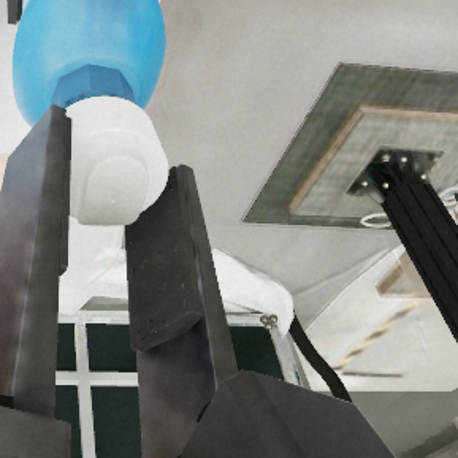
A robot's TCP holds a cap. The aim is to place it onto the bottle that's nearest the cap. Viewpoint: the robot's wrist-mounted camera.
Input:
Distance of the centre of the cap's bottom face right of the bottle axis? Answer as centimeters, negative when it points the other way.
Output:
0.1

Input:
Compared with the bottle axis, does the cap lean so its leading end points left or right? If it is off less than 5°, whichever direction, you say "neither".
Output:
neither

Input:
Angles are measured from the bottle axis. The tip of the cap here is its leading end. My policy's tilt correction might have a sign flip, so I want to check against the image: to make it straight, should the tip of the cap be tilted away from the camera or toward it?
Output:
The tip should be tilted toward the camera.

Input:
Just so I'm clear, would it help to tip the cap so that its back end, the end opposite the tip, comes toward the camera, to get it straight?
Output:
No

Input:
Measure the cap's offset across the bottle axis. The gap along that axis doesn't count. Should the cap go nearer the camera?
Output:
No
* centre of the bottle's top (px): (95, 122)
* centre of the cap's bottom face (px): (99, 143)
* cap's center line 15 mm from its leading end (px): (107, 177)
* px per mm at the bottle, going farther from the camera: 2.3
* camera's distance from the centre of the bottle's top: 17.5 cm

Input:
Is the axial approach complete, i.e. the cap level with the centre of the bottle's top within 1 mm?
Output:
no
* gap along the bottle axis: 1.5 cm
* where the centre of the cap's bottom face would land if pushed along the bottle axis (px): (95, 108)
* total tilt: 10°
